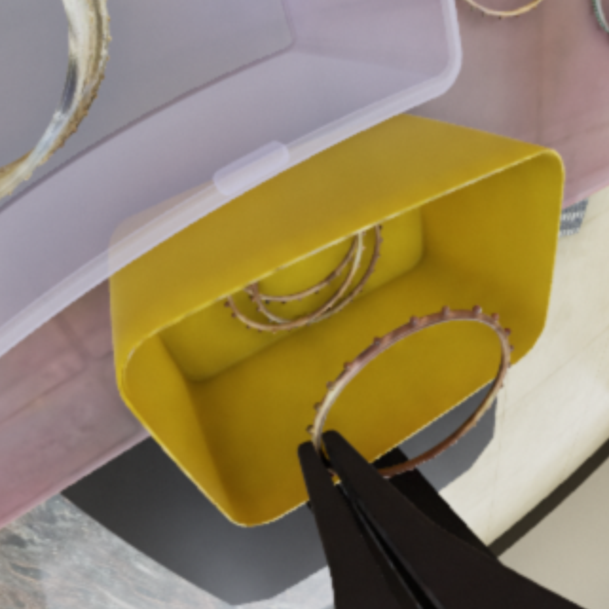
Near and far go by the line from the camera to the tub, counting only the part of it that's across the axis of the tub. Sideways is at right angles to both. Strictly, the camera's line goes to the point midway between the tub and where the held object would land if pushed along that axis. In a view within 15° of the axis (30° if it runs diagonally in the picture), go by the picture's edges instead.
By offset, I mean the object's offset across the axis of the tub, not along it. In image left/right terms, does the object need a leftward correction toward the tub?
No

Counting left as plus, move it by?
-6.0 mm

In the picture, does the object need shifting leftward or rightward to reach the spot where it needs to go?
It needs shifting rightward.

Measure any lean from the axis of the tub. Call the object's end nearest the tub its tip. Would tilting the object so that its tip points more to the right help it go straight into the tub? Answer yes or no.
no

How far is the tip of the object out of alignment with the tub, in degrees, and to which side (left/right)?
6 degrees, right
